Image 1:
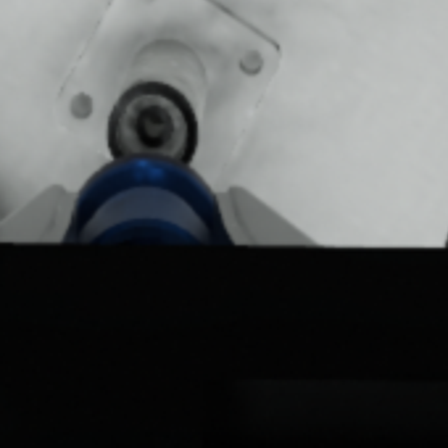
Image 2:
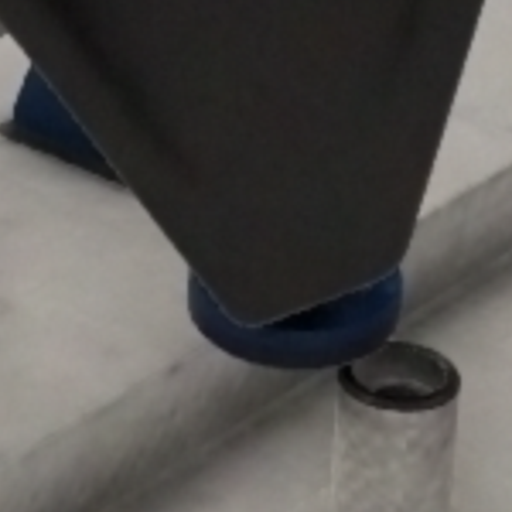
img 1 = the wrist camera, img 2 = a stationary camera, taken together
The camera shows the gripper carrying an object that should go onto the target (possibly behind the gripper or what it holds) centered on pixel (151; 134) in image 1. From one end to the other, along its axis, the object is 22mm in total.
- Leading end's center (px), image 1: (144, 242)
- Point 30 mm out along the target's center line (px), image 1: (113, 269)
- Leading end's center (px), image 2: (293, 310)
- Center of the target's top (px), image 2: (399, 371)
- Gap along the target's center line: 3.6 mm
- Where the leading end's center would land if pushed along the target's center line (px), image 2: (291, 357)
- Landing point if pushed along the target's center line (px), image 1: (148, 226)
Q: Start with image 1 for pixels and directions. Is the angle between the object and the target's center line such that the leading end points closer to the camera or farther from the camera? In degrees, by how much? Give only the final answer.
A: Farther, 2 degrees
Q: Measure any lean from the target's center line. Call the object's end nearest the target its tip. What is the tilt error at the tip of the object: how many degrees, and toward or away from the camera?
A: 2° away from the camera
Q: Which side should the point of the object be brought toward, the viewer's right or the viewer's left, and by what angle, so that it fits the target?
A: The viewer's right, 5°
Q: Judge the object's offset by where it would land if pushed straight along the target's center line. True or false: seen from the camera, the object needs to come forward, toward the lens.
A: True
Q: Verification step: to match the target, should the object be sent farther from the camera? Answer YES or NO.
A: NO
